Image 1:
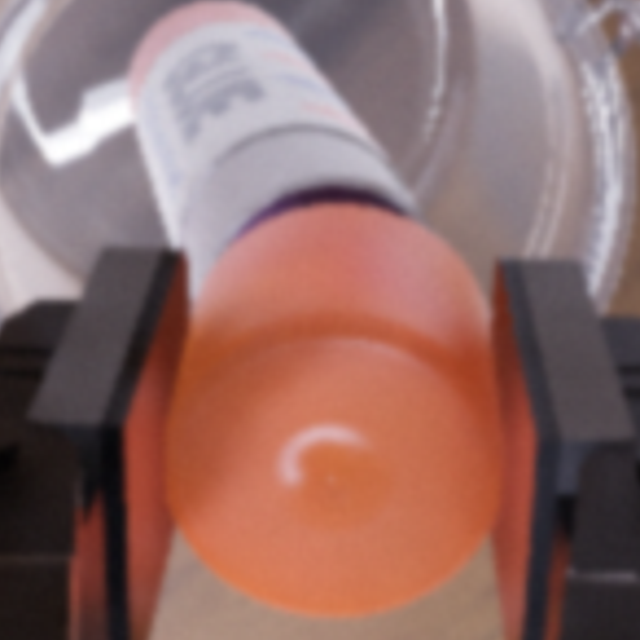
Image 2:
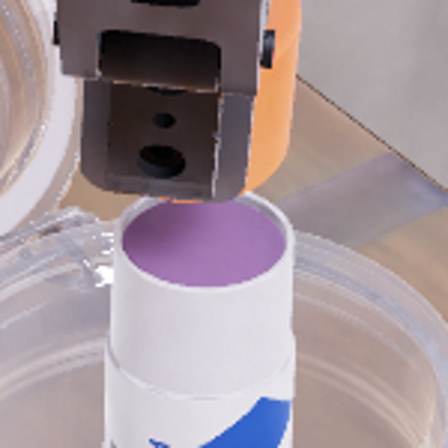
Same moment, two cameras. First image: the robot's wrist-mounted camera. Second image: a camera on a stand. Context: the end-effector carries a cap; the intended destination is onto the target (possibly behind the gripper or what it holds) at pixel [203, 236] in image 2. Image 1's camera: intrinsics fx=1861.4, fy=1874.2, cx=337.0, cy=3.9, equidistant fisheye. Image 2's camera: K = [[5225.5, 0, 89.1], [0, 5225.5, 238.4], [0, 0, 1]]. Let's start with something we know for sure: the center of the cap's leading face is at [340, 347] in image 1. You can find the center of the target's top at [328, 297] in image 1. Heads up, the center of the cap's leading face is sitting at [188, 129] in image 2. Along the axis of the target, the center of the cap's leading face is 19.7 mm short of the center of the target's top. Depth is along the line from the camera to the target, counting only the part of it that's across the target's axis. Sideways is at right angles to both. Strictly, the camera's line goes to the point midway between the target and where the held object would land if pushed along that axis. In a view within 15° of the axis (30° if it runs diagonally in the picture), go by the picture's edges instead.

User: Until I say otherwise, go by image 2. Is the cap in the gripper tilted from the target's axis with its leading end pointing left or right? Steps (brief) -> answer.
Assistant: Leading end at [188, 129]
10 mm back along its center line: [193, 78]
If it were straight, that would be at [190, 68]
The difference has a component of 3.6 px right
At about 7.46 px/mm, that's 3.6 / 7.46 = 0.5 mm
Its tail end leans asin(0.5 / 10) = 3° that way, so its leading end points left
So: Left

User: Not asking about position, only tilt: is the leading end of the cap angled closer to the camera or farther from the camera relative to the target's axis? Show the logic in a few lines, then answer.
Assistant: If it were straight, the cap would be seen about 55° from end-on
It's seen about 43° from end-on
Its tail end leans 55 - 43 = 12° closer to the camera, so its leading end points farther from the camera
So: Farther

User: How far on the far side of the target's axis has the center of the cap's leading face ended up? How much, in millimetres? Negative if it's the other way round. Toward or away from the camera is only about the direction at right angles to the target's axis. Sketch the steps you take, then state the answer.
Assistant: Image 2: leading end at [188, 129], target at [203, 236]
Image 1: leading end at [340, 347], target at [328, 297]
Let g be the gap along the axis, d the offset away from image 2's camera, and s the offset to the right in image 2
s ≈ -2.4 mm
In image 2 it looks 14.5 mm out along the axis: 0.8 g + 0.6 d = 14.5
In image 1 it looks -1.1 mm across the axis (right is positive): 0.92 d - 0.39 s = -1.1
Solving: g = 19.8 mm, d = -2.2 mm
So: -2.2
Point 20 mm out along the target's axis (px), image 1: [366, 370]
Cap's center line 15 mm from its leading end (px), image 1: [336, 422]
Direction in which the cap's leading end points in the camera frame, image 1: [0.02, -0.23, 0.97]
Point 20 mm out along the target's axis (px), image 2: [206, 118]
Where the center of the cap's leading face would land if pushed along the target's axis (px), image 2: [185, 245]
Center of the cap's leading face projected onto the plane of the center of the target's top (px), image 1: [304, 277]

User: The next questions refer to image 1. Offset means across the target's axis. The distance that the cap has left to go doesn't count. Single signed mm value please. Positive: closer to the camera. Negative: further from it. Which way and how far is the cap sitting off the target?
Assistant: 3.0

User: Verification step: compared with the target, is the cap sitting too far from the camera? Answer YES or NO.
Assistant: NO
